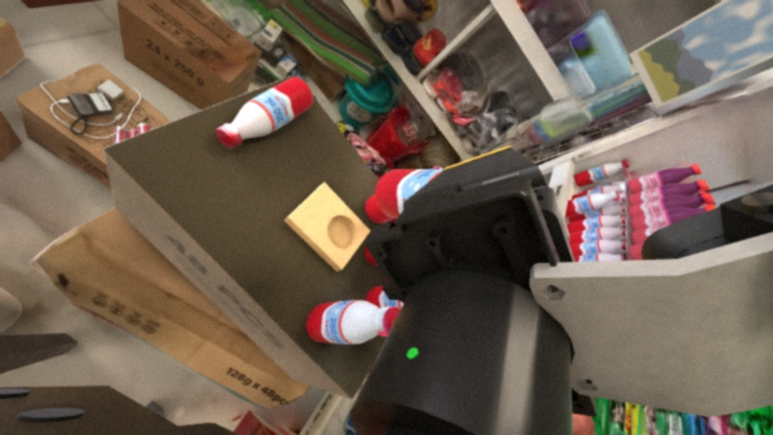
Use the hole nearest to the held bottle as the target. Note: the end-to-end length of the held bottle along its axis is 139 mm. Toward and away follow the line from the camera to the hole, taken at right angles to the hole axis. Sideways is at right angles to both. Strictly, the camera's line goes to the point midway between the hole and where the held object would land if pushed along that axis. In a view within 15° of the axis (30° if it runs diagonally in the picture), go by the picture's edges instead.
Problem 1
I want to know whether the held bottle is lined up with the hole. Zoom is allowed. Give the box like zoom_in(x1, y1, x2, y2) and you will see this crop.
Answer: zoom_in(250, 90, 430, 270)
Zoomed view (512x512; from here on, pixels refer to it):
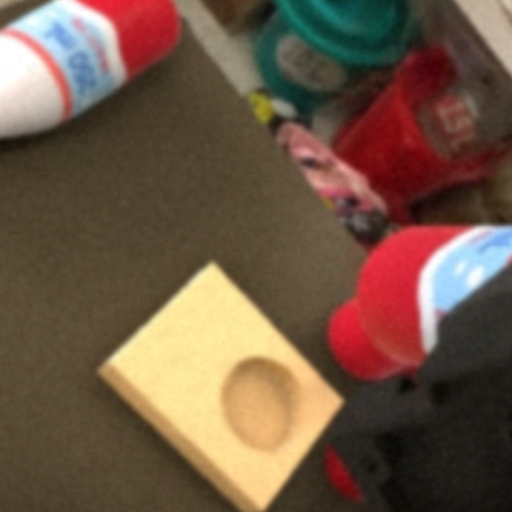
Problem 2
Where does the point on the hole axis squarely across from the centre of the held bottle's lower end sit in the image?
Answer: (463, 304)
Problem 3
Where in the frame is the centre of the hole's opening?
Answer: (264, 403)
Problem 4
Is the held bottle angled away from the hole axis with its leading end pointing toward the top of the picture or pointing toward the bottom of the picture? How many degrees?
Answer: 18° up
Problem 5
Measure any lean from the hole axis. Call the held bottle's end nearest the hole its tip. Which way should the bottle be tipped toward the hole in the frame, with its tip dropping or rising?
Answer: dropping
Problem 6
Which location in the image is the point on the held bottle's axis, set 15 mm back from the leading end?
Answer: (435, 297)
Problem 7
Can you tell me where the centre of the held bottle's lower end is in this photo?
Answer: (413, 294)
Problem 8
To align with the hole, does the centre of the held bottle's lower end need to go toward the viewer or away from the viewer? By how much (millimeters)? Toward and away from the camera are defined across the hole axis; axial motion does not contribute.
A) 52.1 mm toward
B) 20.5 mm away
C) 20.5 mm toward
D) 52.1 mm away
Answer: B
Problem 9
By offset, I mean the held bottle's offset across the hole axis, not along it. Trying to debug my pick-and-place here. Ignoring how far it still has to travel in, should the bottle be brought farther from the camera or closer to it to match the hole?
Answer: Farther
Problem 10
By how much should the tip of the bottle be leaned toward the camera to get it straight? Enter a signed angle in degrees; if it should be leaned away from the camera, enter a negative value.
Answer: 21°
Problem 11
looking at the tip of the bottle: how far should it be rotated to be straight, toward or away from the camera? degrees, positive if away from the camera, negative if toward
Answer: -21°
